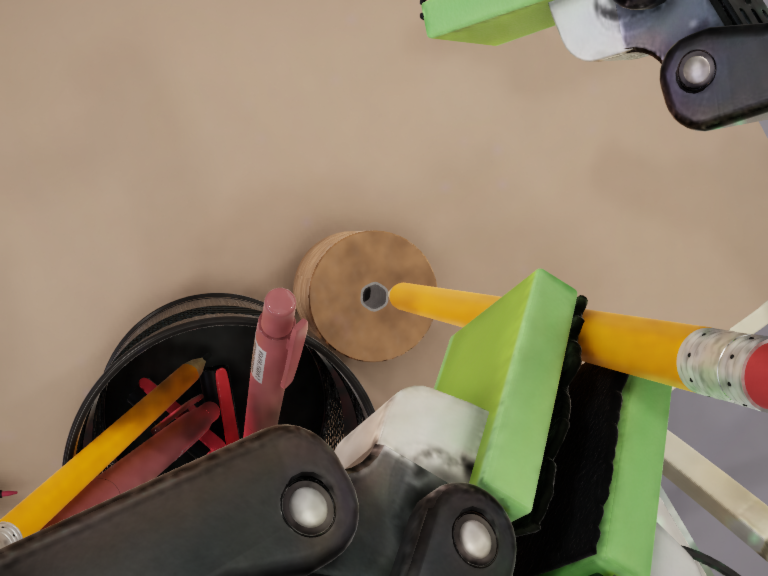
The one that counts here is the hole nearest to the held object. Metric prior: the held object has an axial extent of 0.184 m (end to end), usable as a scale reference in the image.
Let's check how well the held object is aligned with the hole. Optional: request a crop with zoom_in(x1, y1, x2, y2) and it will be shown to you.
zoom_in(320, 230, 430, 340)
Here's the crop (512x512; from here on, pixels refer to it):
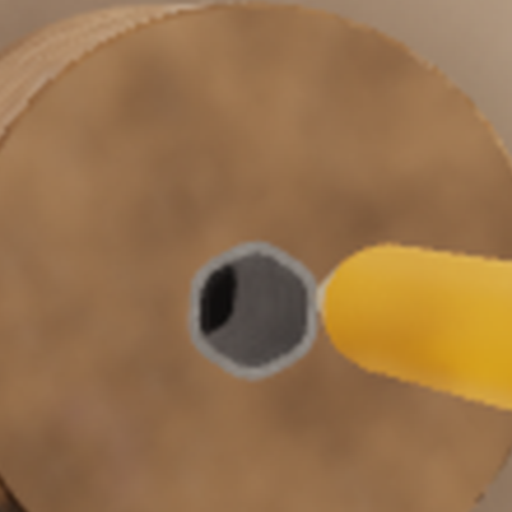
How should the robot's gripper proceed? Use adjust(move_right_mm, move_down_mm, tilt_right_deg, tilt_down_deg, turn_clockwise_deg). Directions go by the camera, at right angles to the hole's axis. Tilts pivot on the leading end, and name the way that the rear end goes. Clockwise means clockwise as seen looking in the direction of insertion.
adjust(2.8, 3.2, 1, 1, 0)
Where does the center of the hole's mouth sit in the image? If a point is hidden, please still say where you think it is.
(253, 310)
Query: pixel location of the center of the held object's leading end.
(318, 294)
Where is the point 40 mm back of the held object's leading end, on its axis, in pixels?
(475, 327)
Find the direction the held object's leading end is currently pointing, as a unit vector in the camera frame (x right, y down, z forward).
[-0.20, -0.04, 0.98]
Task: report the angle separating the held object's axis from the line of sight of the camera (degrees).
12.2°
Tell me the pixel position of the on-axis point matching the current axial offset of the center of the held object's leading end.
(361, 344)
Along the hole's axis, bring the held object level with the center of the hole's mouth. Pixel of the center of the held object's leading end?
(215, 266)
